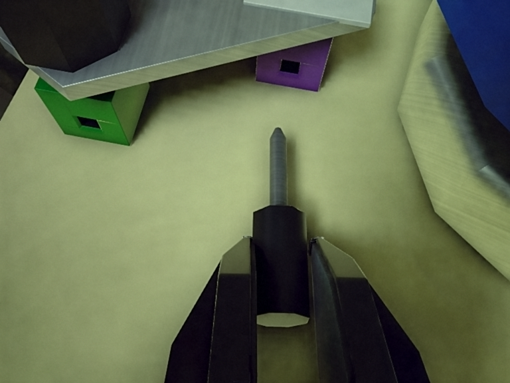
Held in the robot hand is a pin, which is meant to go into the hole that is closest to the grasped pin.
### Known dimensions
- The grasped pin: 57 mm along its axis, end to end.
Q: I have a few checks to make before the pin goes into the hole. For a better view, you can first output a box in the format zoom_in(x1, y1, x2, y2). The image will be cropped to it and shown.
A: zoom_in(150, 0, 400, 250)
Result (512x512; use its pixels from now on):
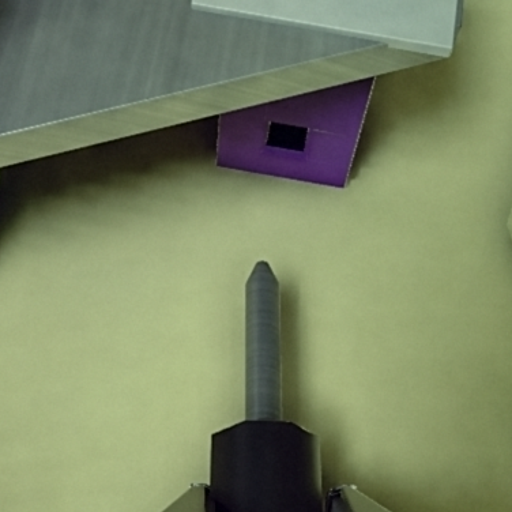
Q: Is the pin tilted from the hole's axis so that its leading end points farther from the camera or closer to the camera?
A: farther
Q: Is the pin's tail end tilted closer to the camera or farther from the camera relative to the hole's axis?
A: closer
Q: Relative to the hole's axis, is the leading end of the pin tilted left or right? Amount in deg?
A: 10° left
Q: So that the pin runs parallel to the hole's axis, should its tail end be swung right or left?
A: left
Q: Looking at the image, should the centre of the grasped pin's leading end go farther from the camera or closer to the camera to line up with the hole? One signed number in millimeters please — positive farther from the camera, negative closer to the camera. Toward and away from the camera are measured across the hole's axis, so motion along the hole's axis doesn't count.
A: 2.4
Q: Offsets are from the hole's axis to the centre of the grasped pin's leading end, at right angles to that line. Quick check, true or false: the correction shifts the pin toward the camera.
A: False
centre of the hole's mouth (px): (286, 139)
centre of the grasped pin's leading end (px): (262, 263)
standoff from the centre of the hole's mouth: 24.7 mm
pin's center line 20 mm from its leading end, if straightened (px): (237, 385)
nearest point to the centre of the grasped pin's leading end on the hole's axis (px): (260, 271)
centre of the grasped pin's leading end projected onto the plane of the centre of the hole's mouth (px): (288, 130)
